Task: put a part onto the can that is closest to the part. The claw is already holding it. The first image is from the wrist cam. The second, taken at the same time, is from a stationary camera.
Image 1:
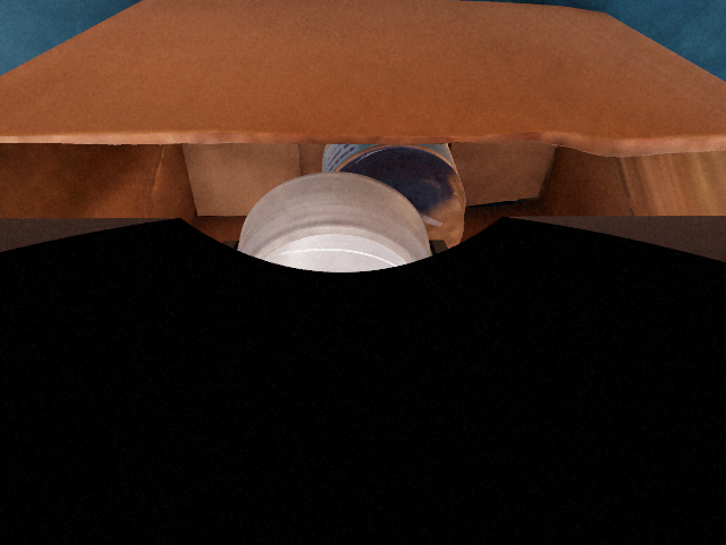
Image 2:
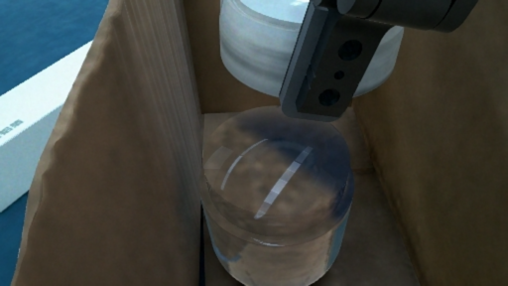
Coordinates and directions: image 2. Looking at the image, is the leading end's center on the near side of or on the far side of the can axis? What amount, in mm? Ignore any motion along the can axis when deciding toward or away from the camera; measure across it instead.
30.3 mm to the far side

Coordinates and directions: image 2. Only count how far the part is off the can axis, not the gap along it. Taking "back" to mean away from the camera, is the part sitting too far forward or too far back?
too far back

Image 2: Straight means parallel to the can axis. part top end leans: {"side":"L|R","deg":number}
{"side":"R","deg":2.4}

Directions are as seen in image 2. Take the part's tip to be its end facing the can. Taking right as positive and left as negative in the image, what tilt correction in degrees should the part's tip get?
2.4°

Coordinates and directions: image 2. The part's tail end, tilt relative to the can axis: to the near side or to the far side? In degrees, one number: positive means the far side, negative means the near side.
+0.9

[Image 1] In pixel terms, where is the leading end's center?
[335, 254]

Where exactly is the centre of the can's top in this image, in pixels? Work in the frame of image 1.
[396, 233]

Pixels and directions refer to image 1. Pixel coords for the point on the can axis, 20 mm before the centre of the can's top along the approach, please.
[401, 263]

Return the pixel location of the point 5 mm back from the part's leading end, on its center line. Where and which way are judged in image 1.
[335, 263]

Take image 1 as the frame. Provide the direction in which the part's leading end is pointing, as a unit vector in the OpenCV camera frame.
[-0.04, -0.67, 0.74]

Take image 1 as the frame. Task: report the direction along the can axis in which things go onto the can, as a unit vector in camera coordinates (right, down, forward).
[-0.05, -0.70, 0.71]

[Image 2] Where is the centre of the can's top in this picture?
[275, 152]

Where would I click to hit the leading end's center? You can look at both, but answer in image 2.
[306, 49]

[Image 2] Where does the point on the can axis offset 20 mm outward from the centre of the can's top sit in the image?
[275, 117]

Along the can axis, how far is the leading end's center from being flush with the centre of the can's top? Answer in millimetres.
31.5 mm

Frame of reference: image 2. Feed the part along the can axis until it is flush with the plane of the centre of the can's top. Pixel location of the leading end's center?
[302, 107]

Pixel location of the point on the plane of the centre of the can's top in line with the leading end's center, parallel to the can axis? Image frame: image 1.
[334, 205]

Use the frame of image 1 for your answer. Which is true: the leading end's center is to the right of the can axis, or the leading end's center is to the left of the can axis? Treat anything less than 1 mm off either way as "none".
Left

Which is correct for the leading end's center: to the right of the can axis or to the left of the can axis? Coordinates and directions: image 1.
Left
